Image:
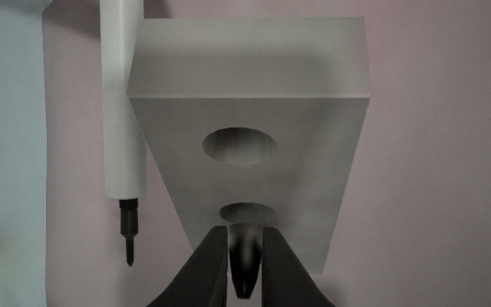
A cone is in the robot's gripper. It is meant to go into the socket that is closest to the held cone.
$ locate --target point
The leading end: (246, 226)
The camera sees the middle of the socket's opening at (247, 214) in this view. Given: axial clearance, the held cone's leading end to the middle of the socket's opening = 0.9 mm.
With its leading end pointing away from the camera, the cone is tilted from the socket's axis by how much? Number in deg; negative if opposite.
-5

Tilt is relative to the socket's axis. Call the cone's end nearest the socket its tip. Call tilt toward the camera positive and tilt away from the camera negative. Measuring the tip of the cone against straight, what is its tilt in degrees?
+5°

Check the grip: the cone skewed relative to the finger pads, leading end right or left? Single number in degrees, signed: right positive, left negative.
1

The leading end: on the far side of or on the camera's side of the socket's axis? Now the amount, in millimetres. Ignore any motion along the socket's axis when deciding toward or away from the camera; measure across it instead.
Far side, 5.2 mm

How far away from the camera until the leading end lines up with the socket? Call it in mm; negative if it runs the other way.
-5.2

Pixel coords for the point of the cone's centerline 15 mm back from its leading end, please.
(244, 293)

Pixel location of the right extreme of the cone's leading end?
(263, 227)

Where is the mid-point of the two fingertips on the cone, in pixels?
(245, 248)

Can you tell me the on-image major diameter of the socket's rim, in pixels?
59 px

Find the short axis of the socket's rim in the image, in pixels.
22 px

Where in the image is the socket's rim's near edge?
(248, 202)

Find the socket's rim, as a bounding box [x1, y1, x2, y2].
[218, 202, 277, 225]

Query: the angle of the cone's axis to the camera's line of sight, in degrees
73°

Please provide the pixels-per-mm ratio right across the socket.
4.5

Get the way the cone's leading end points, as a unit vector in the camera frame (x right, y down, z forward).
[0.04, -0.91, 0.41]

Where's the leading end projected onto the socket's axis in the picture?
(247, 218)

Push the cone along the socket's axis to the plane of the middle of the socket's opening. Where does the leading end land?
(246, 223)
